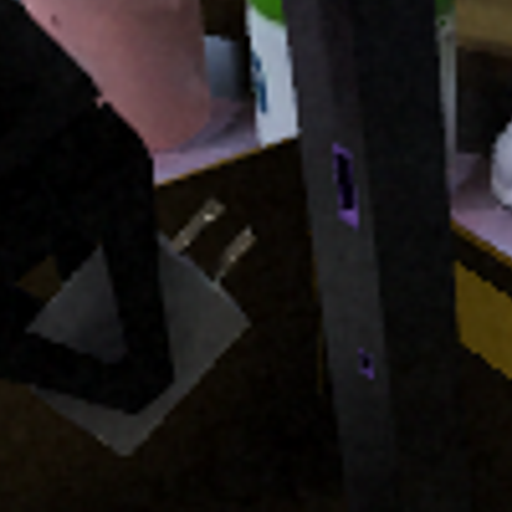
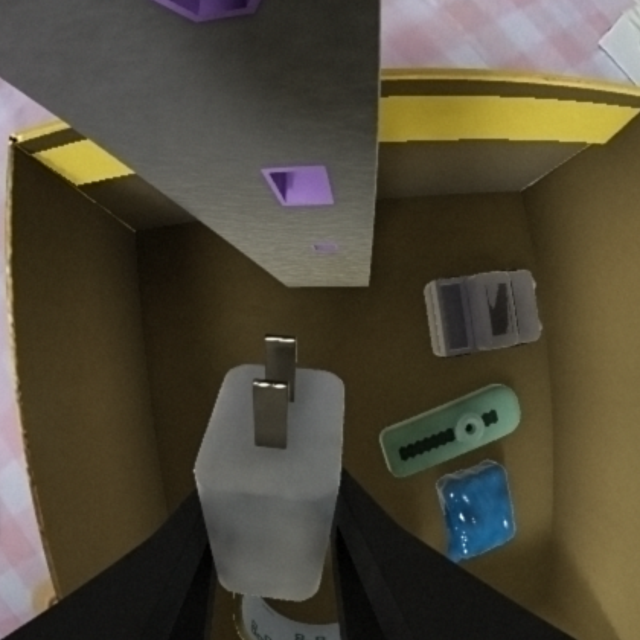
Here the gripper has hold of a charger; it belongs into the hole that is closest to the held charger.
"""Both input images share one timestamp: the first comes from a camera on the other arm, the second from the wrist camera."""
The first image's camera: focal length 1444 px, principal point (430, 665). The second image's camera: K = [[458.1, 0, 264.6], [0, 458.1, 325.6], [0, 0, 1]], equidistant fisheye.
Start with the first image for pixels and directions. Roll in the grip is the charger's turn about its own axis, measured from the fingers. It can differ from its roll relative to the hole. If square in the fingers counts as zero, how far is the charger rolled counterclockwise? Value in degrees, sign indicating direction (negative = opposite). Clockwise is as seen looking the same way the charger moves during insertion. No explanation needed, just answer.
9
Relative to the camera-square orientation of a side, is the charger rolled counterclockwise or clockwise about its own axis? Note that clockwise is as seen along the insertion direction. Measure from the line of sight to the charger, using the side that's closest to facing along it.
clockwise
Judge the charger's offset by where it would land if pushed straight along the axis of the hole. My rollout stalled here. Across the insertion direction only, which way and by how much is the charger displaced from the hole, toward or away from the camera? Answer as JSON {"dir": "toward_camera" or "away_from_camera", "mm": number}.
{"dir": "away_from_camera", "mm": 5.0}
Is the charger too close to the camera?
No.
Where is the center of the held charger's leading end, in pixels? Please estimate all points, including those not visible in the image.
(235, 218)
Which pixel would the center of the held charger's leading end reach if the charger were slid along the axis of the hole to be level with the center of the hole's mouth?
(338, 188)
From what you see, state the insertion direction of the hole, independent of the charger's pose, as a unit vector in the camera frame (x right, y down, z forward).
[0.86, -0.37, 0.35]
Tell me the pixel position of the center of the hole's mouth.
(345, 186)
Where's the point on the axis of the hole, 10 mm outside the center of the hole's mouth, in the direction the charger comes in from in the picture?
(310, 196)
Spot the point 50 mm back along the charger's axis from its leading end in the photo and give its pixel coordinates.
(104, 364)
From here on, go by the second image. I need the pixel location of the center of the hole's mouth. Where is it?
(301, 188)
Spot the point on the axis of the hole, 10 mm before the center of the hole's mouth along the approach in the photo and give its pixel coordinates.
(301, 243)
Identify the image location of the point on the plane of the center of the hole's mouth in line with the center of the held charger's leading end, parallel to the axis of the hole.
(277, 192)
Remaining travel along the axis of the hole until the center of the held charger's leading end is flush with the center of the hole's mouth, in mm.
29.4 mm
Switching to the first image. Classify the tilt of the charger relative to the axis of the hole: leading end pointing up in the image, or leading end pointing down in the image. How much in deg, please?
up, 30°
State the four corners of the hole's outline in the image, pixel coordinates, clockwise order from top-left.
(334, 150), (349, 158), (356, 221), (341, 212)
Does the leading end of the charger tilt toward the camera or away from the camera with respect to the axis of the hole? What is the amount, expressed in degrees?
toward, 22°
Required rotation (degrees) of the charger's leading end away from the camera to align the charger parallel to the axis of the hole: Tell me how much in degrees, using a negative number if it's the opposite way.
22
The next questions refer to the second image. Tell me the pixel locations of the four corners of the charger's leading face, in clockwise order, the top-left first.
(265, 333), (297, 335), (288, 386), (251, 382)
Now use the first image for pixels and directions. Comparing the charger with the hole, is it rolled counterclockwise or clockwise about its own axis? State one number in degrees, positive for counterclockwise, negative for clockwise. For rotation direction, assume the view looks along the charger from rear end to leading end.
-3
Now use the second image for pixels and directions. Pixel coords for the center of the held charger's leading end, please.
(275, 357)
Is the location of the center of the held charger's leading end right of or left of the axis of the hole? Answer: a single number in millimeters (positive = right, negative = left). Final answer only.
-4.2
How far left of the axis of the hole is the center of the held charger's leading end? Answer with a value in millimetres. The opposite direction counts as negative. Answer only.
4.2
